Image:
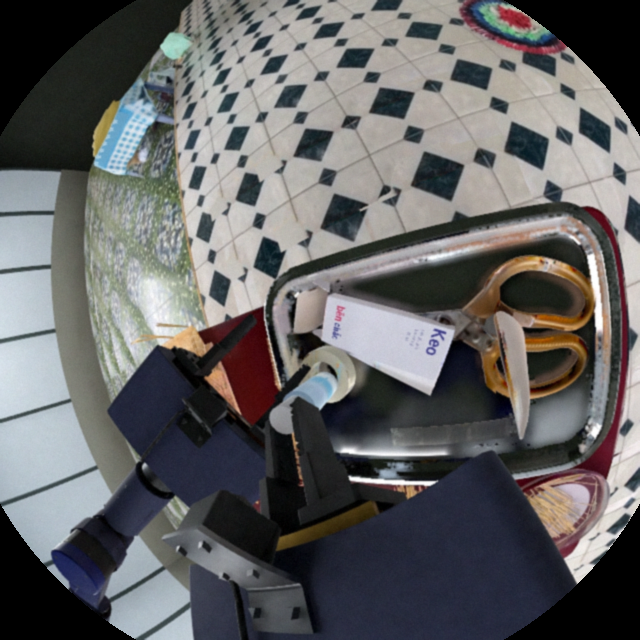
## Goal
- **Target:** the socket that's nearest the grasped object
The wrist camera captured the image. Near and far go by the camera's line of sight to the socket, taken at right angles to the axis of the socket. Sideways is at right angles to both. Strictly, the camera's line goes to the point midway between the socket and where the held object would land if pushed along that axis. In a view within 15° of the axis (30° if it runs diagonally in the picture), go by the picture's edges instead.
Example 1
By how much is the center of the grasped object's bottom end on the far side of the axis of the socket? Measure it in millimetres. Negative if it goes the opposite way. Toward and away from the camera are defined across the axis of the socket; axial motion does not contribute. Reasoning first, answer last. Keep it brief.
Leading end at (324, 383), socket at (323, 377)
Gap along the axis ≈ 5.5 mm
Pushed straight in, it lands at (327, 381)
Its miss has a component of 0.8 px toward the camera
Scale that way ≈ 0.95 px/mm
Offset = 0.8 / 0.95 = 0.8 mm
So: -0.8
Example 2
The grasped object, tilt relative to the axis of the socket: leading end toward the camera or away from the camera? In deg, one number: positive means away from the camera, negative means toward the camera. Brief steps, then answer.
If it were straight, the grasped object would be seen about 35° from end-on
It's seen about 20° from end-on
Its back end leans 35 - 20 = 15° toward the camera, so its leading end points away from the camera
So: 15
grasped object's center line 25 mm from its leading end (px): (316, 391)
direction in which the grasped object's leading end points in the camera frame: [0.27, 0.00, 0.96]
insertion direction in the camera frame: [0.48, -0.14, 0.87]
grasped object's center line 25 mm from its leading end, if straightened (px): (309, 395)
